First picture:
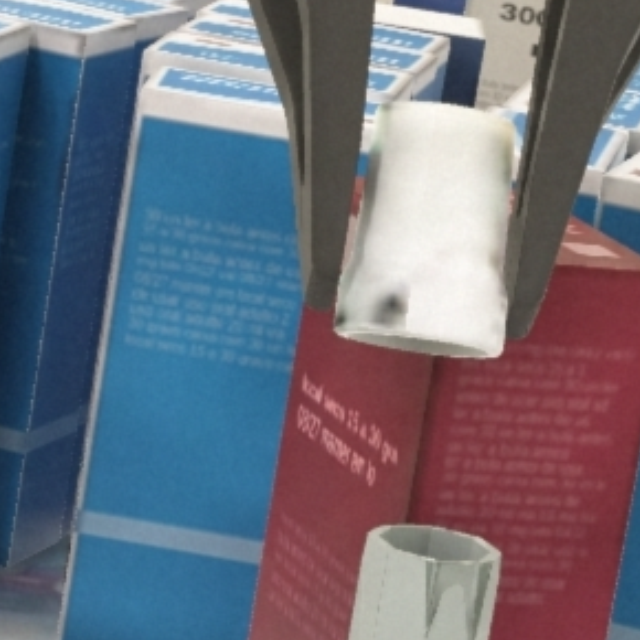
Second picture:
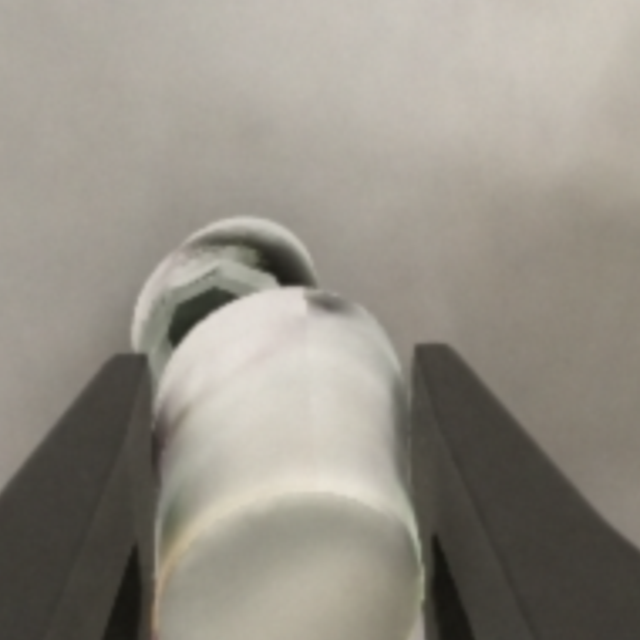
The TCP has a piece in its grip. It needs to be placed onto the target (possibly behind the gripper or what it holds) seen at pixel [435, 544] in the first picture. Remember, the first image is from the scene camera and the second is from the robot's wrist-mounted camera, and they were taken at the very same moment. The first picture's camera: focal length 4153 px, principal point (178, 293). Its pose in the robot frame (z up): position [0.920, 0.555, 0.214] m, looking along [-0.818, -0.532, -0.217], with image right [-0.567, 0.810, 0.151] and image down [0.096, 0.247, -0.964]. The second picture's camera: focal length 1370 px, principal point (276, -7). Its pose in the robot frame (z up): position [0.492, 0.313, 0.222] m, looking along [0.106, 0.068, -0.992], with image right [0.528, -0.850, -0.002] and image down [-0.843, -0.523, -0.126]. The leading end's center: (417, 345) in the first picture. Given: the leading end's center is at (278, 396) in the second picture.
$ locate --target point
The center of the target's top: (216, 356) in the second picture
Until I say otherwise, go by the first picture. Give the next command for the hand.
Swing the piece's rear end 2° to the right and 18° nearer to the camera, pivoting on its leading end. Move the piece 6.5 mm to the right. Then slide it straight on.
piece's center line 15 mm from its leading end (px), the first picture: (432, 227)
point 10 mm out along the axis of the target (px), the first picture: (448, 469)
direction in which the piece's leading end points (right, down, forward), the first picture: [-0.14, 0.99, -0.10]
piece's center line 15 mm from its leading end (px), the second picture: (283, 490)
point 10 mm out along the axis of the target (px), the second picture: (212, 370)
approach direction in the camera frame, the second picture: [0.00, 0.13, 0.99]
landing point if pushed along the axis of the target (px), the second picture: (278, 356)
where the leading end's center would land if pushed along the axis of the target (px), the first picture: (384, 535)
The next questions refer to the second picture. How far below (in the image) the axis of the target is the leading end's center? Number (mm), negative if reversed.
0.0
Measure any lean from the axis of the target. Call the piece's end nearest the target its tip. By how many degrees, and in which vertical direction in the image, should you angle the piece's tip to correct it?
18° down
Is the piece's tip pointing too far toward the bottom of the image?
No
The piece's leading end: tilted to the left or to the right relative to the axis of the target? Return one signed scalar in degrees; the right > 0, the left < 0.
-1
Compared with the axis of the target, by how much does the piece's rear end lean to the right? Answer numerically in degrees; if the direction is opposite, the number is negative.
+1
